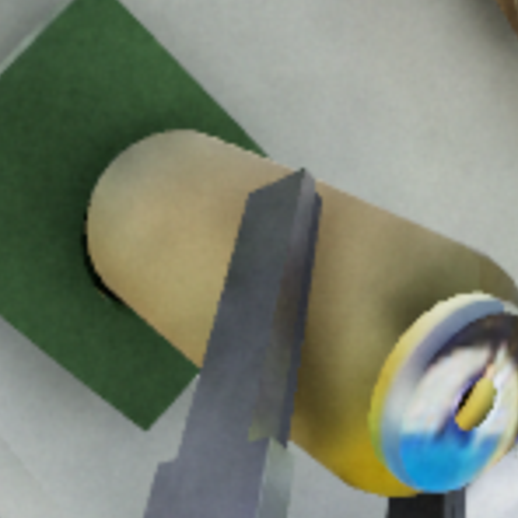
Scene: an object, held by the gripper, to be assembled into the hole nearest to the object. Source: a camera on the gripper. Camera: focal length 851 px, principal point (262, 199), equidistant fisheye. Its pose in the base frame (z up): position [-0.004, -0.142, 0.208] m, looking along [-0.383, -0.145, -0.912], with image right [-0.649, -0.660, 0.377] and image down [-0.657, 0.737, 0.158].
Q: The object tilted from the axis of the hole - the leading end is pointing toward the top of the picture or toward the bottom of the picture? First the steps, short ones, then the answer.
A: Leading end at (168, 218)
50 mm back along its center line: (264, 277)
If it were straight, that would be at (233, 260)
The difference has a component of 20.9 px toward the bottom of the picture
At about 4.55 px/mm, that's 20.9 / 4.55 = 4.6 mm
Its rear end leans asin(4.6 / 50) = 5° that way, so its leading end points toward the top of the picture
So: up

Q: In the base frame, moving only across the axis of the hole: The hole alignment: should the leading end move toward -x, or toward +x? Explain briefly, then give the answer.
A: Move to the right ≈ 2.1 mm, along [-0.70, -0.71, 0.00]
Move toward the bottom of the picture ≈ 6.2 mm, along [-0.71, 0.70, 0.00]
x: 2.1 × -0.7 + 6.2 × -0.71 = -5.9 mm
So: -x

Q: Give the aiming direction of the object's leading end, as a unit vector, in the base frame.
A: [0.17, 0.04, -0.98]

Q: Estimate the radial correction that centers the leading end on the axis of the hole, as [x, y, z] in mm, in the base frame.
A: [-5.9, 2.9, 0.0]

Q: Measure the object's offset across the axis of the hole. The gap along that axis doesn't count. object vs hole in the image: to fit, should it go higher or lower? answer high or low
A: low

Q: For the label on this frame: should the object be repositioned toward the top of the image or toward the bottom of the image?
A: Bottom

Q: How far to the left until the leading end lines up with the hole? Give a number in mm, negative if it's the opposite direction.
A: -2.1

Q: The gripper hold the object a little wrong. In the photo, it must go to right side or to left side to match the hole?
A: Right side

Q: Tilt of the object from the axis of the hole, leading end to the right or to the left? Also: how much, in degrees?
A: left, 8°

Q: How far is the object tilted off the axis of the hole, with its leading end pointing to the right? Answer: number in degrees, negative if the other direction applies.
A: -8

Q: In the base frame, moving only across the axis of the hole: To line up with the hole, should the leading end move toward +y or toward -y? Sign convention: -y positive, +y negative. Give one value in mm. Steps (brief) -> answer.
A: Move to the right ≈ 2.1 mm, along [-0.70, -0.71, 0.00]
Move toward the bottom of the picture ≈ 6.2 mm, along [-0.71, 0.70, 0.00]
y: 2.1 × -0.71 + 6.2 × 0.7 = 2.8 mm
So: -2.8

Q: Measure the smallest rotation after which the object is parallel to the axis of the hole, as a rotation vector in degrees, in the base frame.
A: [-2, 10, 0]

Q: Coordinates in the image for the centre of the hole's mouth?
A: (171, 236)

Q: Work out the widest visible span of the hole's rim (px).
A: 181 px

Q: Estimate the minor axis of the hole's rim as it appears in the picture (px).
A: 170 px

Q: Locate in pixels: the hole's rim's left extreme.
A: (81, 244)

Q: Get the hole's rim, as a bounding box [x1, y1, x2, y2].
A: [82, 146, 255, 323]

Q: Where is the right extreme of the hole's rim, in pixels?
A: (256, 229)

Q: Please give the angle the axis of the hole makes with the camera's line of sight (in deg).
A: 20°

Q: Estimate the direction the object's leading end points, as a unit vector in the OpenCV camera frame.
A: [-0.51, -0.24, 0.83]

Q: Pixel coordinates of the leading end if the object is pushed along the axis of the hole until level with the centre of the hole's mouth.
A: (163, 214)
